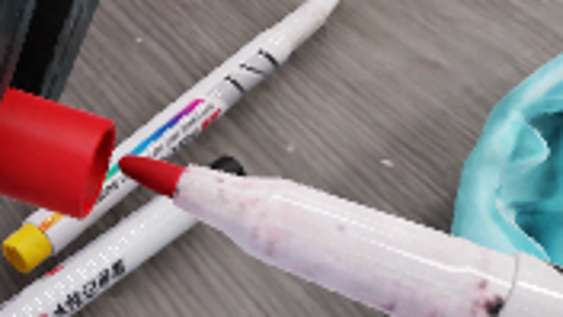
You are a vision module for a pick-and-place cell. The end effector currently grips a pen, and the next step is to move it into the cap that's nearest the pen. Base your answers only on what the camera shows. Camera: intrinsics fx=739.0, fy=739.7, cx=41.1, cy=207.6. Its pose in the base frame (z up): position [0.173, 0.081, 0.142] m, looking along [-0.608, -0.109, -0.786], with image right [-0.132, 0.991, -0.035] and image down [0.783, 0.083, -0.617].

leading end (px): [119, 161]
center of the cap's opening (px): [98, 171]
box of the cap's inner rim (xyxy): [82, 128, 114, 213]
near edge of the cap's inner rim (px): [90, 169]
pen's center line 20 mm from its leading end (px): [308, 233]
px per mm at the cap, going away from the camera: 1.8
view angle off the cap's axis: 79°
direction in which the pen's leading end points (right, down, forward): [-0.86, -0.36, 0.37]
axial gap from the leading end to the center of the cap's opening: 1.4 mm
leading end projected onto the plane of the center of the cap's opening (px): [106, 157]
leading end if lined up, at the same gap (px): [111, 175]
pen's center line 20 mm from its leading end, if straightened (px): [312, 221]
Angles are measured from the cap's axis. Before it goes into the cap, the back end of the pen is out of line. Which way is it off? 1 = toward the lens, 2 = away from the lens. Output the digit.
1
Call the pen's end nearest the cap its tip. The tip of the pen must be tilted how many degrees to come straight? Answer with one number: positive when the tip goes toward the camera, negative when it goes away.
+8°
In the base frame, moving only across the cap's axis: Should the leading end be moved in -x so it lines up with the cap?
no
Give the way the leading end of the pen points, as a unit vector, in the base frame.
[-0.39, -0.92, -0.03]
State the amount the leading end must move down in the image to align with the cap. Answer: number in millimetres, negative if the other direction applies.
1.7
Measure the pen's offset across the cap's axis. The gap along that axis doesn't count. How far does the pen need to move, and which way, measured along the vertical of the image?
1.7 mm toward the bottom
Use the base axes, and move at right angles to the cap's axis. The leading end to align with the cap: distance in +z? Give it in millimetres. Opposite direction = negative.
0.4
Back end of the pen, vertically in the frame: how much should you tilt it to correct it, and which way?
4°, up
